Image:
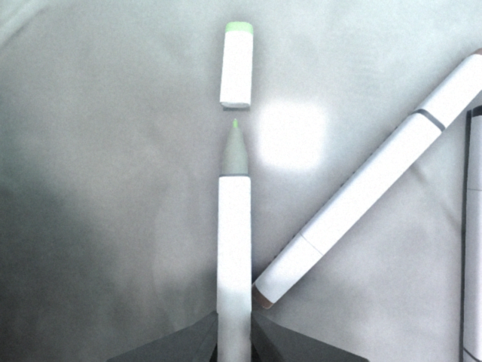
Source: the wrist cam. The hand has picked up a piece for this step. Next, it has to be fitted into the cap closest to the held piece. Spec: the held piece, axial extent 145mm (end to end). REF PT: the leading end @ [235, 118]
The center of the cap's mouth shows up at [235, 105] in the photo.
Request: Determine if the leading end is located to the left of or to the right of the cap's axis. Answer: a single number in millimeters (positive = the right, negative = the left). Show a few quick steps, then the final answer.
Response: Leading end at [235, 118], cap at [235, 105]
Gap along the axis ≈ 6.2 mm
Pushed straight in, it lands at [236, 105]
Its miss has a component of 1.0 px to the right
Scale that way ≈ 2.05 px/mm
Offset = 1.0 / 2.05 = 0.5 mm
Answer: +0.5
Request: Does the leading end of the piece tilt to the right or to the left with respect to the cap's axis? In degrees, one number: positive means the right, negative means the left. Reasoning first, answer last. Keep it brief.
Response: Leading end at [235, 118]
50 mm back along its center line: [234, 220]
If it were straight, that would be at [229, 219]
The difference has a component of 5.3 px to the right
At about 2.1 px/mm, that's 5.3 / 2.1 = 2.5 mm
Its back end leans asin(2.5 / 50) = 3° that way, so its leading end points to the left
Answer: -3
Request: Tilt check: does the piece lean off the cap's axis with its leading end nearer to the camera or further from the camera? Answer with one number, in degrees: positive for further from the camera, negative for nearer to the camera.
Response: +16
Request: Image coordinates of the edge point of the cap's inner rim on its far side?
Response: [235, 107]
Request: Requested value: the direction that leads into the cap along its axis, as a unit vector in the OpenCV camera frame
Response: [0.06, -1.00, -0.05]
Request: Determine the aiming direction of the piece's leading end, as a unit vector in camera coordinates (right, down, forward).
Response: [0.00, -0.98, 0.22]
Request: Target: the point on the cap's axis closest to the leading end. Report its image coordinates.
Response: [234, 118]
